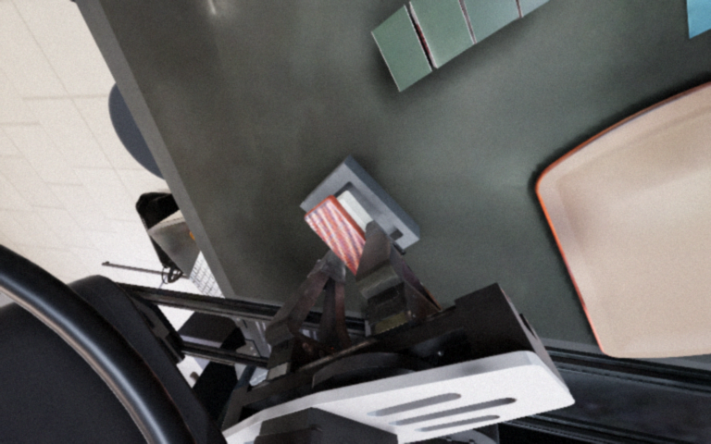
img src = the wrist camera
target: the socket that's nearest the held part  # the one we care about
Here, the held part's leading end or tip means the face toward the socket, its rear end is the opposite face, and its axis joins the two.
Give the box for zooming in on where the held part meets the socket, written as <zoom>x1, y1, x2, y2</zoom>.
<zoom>240, 90, 440, 290</zoom>
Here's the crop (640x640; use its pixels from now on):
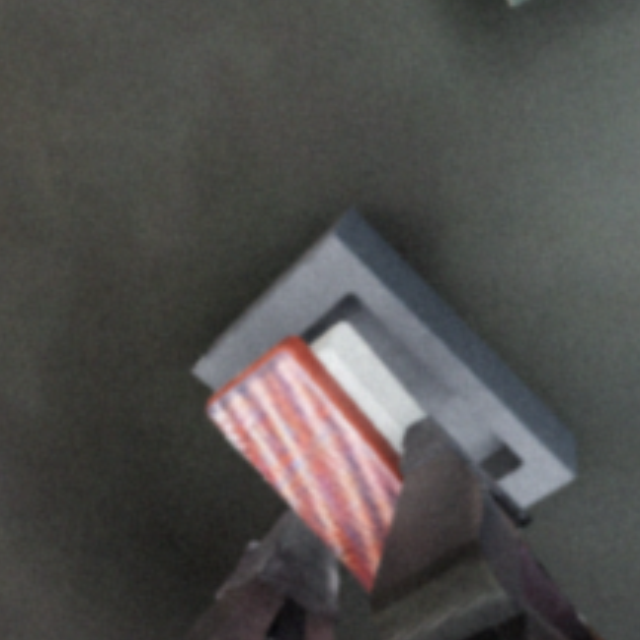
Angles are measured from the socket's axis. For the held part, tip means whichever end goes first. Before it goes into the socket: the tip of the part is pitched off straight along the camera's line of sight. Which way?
Away from the lens
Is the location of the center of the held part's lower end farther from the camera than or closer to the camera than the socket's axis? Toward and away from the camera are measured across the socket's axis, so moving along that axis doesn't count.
Closer
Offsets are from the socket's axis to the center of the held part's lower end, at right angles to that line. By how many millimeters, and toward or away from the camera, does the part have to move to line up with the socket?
8.1 mm away from the camera.
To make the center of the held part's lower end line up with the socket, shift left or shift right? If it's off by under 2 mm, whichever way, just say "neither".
neither
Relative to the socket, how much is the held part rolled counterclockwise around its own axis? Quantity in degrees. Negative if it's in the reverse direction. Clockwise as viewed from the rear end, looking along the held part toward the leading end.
-4.0
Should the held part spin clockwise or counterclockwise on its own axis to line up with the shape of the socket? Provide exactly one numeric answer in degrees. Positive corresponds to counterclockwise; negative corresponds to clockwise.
4.0
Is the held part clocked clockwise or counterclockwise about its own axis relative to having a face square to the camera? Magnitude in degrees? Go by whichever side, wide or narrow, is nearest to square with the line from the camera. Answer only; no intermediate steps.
Clockwise, 33.8°
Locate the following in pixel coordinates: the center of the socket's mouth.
(396, 415)
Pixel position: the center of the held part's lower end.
(384, 459)
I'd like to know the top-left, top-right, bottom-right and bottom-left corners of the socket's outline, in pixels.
(266, 366), (350, 290), (526, 463), (435, 521)
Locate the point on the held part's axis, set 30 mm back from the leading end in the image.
(363, 523)
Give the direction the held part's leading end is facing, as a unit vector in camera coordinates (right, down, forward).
[0.17, -0.42, 0.89]
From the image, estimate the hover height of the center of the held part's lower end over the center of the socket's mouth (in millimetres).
32.9 mm
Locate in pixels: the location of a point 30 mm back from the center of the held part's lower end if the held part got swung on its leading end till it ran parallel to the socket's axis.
(358, 538)
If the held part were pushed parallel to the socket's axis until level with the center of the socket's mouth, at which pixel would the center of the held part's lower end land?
(406, 393)
